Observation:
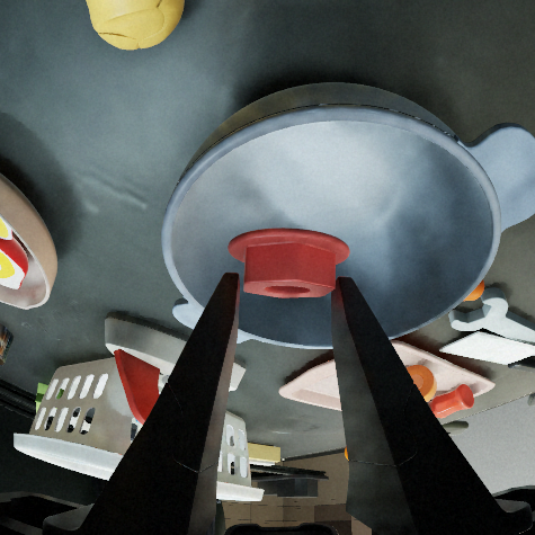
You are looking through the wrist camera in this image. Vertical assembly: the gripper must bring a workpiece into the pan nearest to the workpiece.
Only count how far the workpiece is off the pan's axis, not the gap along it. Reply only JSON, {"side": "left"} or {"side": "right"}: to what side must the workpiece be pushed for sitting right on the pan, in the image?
{"side": "right"}

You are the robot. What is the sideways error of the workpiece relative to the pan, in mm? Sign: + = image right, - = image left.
-14 mm

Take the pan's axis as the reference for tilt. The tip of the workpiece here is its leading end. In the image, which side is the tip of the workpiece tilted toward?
Right

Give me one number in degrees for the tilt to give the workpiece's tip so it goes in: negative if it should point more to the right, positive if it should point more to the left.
+3°

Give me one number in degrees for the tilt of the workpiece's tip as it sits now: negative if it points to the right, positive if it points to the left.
-3°

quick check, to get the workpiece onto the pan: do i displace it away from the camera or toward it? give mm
away from the camera, 22 mm

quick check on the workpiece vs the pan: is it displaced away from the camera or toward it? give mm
toward the camera, 22 mm

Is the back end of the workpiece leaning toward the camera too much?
No
